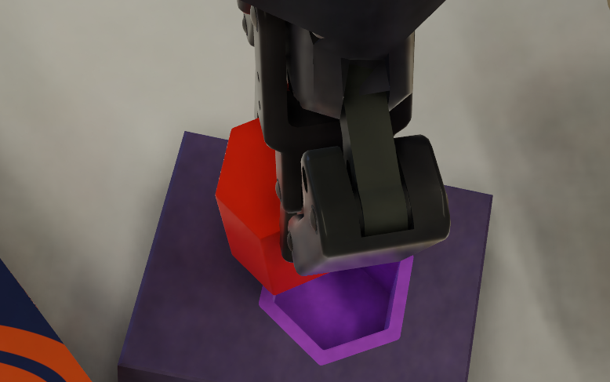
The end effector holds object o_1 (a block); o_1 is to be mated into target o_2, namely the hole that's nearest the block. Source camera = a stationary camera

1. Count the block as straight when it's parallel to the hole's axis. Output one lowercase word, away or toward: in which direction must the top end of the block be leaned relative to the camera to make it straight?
away

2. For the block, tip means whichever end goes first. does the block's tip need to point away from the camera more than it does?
no

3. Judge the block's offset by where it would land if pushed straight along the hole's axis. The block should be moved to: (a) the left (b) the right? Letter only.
b

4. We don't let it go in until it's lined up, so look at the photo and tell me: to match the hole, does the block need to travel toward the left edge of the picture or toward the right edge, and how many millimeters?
Toward the right edge, 17 mm

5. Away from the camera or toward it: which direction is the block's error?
Away from the camera.

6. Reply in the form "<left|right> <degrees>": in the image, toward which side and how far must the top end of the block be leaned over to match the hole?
right 8.4
